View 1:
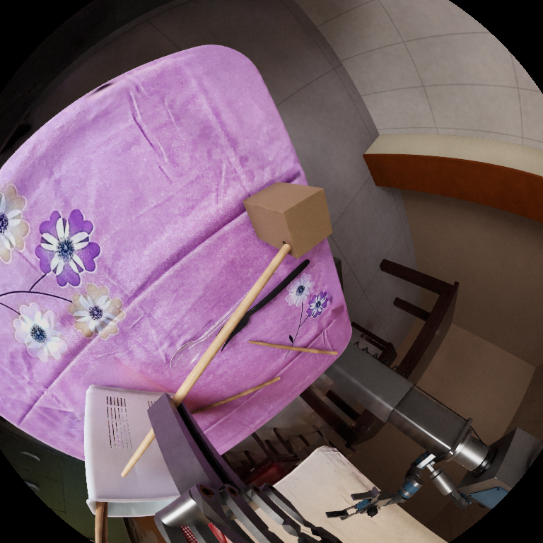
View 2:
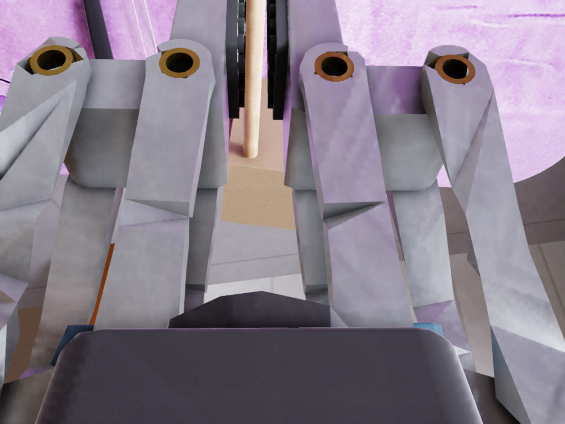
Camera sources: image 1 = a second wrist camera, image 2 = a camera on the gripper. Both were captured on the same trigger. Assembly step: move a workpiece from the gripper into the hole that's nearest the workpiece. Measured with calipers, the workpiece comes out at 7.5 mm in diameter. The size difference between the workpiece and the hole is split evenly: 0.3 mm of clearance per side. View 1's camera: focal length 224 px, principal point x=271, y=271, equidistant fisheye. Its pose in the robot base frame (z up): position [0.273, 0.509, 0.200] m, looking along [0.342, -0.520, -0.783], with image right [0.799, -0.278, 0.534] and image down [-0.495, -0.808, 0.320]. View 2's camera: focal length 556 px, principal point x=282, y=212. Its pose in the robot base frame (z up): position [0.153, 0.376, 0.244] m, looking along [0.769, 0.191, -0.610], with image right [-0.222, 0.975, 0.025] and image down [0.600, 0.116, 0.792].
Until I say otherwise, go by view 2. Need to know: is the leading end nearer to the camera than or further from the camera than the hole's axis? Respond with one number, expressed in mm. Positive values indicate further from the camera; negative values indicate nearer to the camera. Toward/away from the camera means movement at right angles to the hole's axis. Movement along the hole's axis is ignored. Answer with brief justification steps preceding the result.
View 2: leading end at x=250, y=152, hole at x=250, y=147
View 1: leading end at x=287, y=246, hole at x=285, y=244
Let g be the gap along the axis, d the offset away from view 2's camera, and s the offset to the right in view 2
s ≈ 0.3 mm
In view 2 it looks -2.8 mm out along the axis: 0.7 g + 0.71 d = -2.8
In view 1 it looks -0.6 mm out along the axis: 0.91 g + 0.33 d - 0.24 s = -0.6
Solving: g = 1.3 mm, d = -5.2 mm
Final answer: -5.2
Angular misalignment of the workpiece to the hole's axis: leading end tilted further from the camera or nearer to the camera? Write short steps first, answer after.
If it were straight, the workpiece would be seen about 44° from end-on
It's seen about 22° from end-on
Its tail end leans 44 - 22 = 22° nearer to the camera, so its leading end points further from the camera
Final answer: further
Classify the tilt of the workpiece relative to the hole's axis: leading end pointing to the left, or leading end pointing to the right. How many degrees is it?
2 degrees right
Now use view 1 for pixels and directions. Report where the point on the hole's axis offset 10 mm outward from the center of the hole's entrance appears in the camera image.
x=277, y=250
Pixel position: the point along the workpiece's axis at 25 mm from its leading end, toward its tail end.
x=274, y=264
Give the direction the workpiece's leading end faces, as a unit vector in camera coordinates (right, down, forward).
[0.50, -0.69, 0.52]
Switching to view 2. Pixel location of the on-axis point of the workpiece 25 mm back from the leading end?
x=251, y=133
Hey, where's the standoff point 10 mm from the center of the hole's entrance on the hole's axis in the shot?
x=252, y=134
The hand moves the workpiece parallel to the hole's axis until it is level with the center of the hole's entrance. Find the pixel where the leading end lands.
x=250, y=154
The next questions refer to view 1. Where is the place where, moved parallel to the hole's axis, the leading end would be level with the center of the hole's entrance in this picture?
x=288, y=245
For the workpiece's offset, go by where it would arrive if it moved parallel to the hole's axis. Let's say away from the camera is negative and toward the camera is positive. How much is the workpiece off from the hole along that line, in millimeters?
+4.3 mm
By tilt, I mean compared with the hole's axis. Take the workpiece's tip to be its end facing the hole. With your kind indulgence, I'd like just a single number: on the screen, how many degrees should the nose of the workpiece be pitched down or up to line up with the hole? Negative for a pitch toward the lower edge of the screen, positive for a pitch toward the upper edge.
-14°
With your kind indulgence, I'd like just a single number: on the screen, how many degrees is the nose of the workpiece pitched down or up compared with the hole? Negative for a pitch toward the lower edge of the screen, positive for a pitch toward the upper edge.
+14°
